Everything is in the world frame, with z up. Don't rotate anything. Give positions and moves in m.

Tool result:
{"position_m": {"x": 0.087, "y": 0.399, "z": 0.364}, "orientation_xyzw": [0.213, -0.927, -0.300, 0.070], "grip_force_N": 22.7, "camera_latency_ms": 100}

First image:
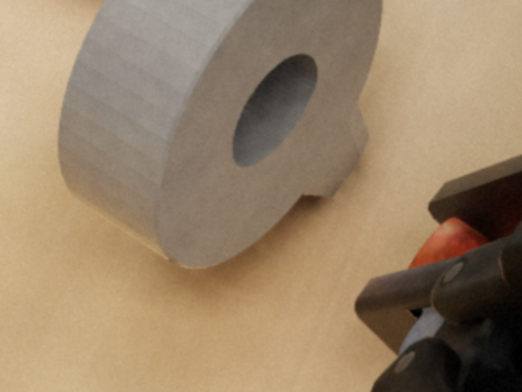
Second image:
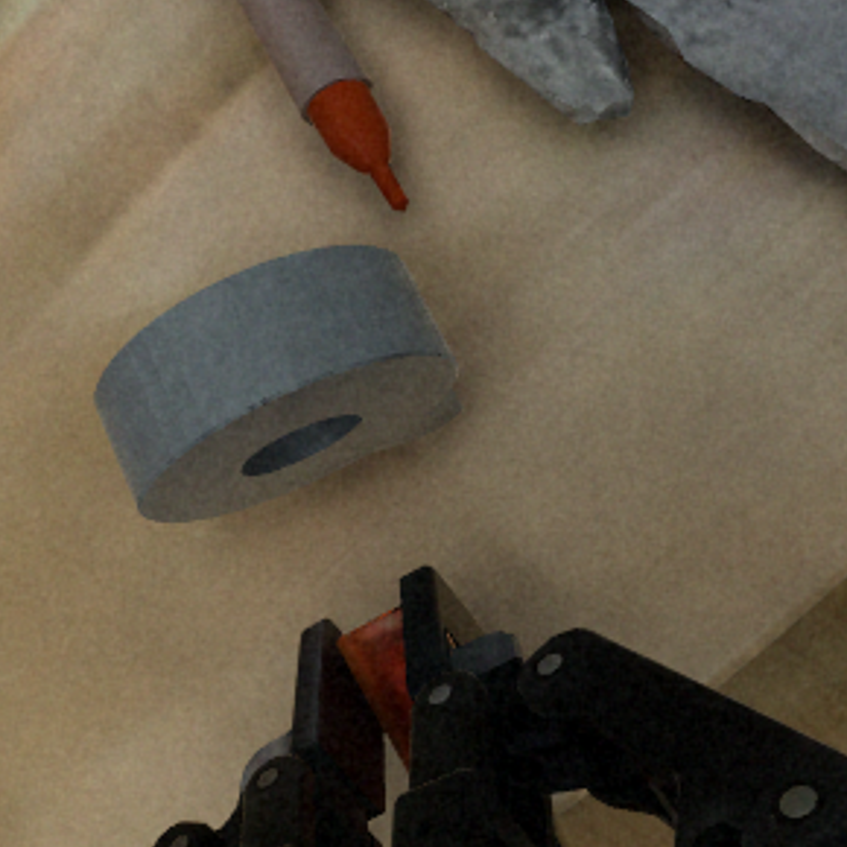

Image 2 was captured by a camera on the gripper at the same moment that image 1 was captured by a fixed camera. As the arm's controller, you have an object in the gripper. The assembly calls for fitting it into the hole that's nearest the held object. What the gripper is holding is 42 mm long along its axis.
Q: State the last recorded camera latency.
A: 100 ms
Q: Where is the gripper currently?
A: {"x": 0.087, "y": 0.399, "z": 0.364}
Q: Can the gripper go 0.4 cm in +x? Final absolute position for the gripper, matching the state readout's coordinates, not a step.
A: {"x": 0.091, "y": 0.399, "z": 0.364}
